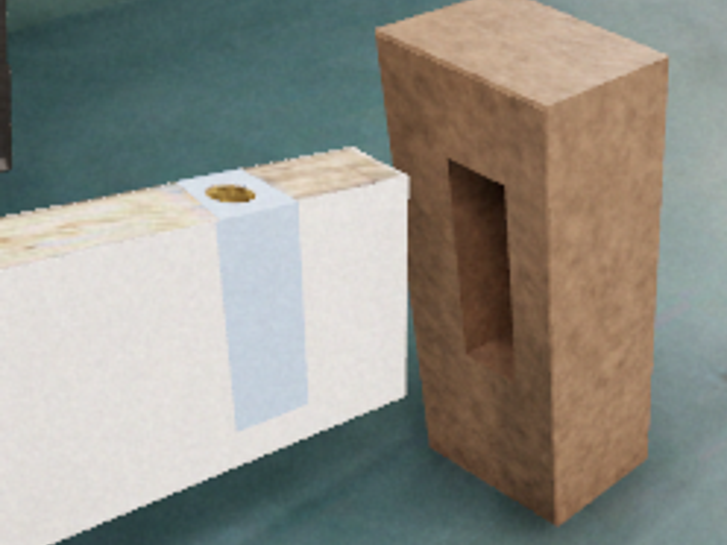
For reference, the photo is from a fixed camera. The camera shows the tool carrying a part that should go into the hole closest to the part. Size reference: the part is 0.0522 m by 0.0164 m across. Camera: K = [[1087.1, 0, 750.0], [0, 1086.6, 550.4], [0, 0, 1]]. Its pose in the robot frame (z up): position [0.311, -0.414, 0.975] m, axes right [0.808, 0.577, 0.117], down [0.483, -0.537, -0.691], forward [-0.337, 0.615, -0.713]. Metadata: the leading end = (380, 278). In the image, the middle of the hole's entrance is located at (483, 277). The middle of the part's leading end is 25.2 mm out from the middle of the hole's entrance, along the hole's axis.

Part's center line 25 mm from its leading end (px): (282, 309)
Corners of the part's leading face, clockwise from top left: (352, 147), (408, 176), (405, 396), (356, 365)
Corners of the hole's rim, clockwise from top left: (447, 157), (504, 185), (515, 383), (465, 355)
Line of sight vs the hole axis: 55°
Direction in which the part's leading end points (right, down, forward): [0.55, -0.43, 0.72]
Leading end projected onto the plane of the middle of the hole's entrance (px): (465, 237)
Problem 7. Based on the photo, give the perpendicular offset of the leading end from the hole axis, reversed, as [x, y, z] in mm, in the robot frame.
[5.2, 0.0, -8.4]
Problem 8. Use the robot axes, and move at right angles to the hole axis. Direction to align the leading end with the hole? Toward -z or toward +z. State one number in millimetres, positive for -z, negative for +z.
+8.4
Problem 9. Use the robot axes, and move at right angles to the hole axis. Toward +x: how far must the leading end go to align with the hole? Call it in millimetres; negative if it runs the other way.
+5.2
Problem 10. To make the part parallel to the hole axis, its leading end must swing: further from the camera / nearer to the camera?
Nearer
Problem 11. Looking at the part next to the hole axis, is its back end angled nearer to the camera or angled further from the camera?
Nearer
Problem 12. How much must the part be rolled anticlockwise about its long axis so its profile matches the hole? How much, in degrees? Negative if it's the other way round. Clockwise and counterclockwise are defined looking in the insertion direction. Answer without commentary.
+1
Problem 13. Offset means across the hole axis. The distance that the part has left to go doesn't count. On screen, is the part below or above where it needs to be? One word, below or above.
above
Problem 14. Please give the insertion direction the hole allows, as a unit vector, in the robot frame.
[0.00, 1.00, 0.00]
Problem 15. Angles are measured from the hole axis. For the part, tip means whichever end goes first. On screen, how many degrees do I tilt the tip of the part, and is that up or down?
7°, up
